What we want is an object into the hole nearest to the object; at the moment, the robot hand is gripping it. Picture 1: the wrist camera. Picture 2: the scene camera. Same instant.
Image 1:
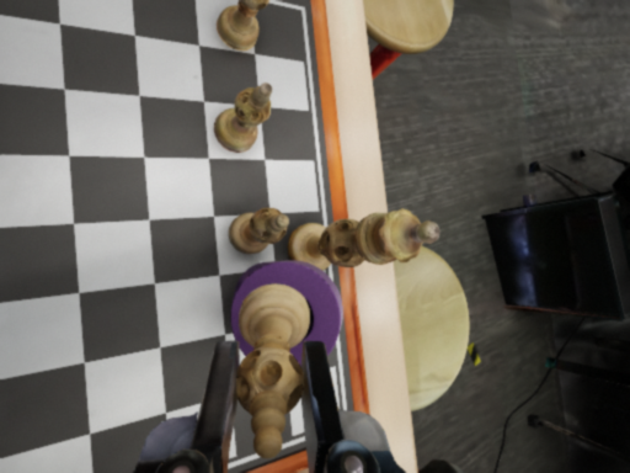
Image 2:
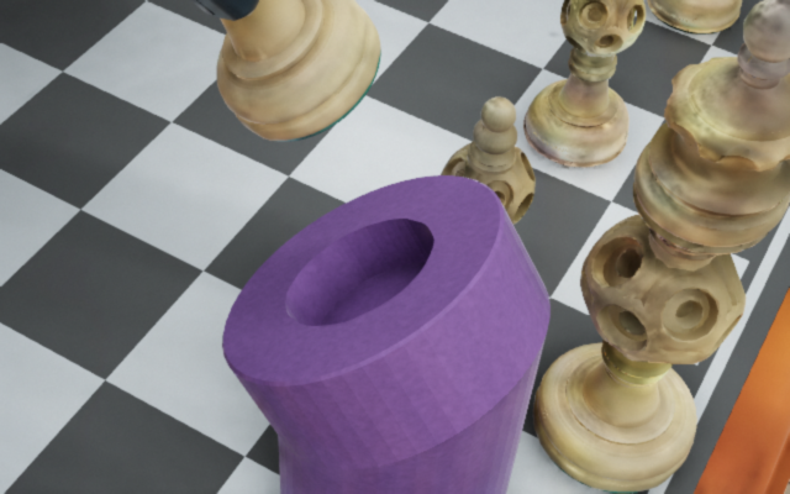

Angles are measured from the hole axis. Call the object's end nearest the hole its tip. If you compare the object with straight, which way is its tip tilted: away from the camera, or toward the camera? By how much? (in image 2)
Away from the camera, 21 degrees
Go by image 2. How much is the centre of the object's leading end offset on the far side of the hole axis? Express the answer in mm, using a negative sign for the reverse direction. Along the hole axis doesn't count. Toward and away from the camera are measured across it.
2.0
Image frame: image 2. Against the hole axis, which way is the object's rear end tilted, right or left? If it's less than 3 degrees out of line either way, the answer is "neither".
Left
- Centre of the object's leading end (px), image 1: [275, 312]
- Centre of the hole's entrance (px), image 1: [284, 318]
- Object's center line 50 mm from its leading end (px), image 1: [268, 398]
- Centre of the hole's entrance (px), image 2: [357, 270]
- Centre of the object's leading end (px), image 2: [311, 76]
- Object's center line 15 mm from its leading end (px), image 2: [264, 24]
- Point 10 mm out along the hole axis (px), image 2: [332, 230]
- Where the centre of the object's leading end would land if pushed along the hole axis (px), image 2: [404, 237]
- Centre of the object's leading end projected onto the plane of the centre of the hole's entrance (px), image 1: [292, 299]
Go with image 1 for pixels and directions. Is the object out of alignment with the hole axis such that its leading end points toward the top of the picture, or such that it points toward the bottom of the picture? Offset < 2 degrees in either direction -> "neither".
Up
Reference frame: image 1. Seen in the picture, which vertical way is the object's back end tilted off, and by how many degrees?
Down, 20°
